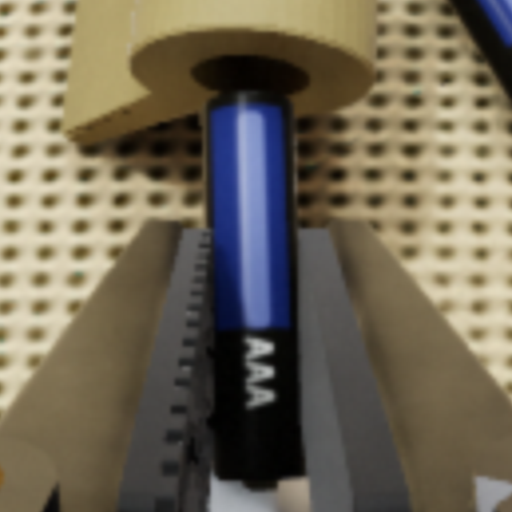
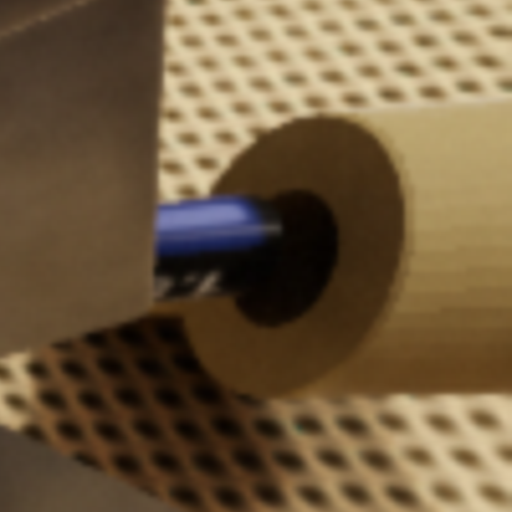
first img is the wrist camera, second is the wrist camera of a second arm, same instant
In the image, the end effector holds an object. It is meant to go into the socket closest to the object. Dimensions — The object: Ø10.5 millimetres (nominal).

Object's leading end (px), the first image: x=247, y=102
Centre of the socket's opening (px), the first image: x=250, y=77
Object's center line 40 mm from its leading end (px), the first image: x=258, y=451
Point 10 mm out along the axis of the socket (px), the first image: x=244, y=157
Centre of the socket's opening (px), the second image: x=280, y=259
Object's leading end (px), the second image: x=245, y=244
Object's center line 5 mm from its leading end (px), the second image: x=186, y=250
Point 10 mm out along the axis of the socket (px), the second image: x=159, y=265
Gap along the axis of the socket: 4 mm
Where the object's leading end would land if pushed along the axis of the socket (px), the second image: x=296, y=241
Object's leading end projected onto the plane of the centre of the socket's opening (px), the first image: x=250, y=70
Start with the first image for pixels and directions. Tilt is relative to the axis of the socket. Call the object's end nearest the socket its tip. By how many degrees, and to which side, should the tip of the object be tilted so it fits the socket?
6° to the right
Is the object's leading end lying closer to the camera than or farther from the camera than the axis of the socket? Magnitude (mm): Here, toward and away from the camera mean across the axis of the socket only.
Closer, 2 mm
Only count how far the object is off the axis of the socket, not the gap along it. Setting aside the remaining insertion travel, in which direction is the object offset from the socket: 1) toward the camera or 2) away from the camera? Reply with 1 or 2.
1
